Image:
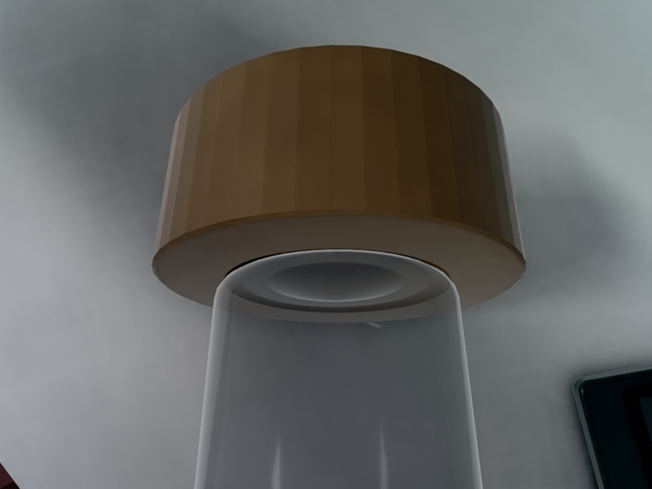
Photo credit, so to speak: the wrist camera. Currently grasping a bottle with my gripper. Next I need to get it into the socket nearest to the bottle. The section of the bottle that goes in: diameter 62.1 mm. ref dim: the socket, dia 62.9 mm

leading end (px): (335, 284)
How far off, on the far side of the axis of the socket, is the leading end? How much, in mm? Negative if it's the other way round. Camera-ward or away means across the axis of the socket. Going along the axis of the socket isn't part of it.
-8.0
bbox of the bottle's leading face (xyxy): [226, 244, 446, 309]
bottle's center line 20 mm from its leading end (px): (336, 361)
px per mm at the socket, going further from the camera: 1.0
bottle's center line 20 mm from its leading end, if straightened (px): (335, 361)
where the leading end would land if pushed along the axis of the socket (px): (335, 279)
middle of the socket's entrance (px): (337, 288)
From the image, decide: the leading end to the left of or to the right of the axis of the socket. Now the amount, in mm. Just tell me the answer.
0.4 mm left
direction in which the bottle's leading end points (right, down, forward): [0.00, -0.93, 0.37]
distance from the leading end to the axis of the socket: 8.0 mm
